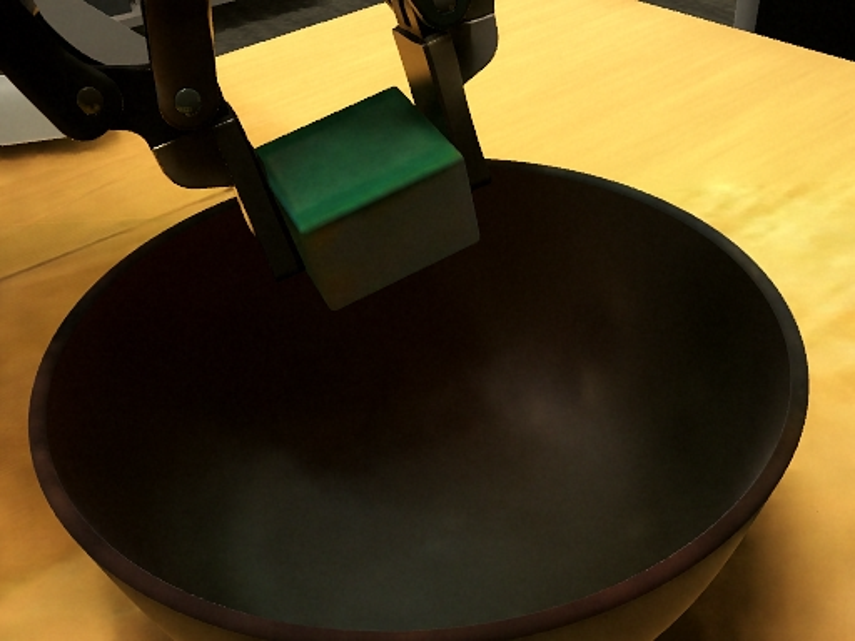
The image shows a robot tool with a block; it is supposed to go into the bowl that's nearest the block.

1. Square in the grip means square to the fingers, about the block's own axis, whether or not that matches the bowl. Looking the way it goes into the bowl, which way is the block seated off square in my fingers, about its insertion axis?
Counterclockwise

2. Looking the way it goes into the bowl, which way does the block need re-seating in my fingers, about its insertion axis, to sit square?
Clockwise

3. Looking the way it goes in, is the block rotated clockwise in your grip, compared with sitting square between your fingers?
No

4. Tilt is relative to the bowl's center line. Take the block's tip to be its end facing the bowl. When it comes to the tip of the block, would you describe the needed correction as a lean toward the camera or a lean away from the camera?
Toward

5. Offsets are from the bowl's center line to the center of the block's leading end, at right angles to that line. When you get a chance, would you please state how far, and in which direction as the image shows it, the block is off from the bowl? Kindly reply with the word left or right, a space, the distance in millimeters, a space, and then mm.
left 7 mm

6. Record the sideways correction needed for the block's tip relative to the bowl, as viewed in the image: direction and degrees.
Left, 9°

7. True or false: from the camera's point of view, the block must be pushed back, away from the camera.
False
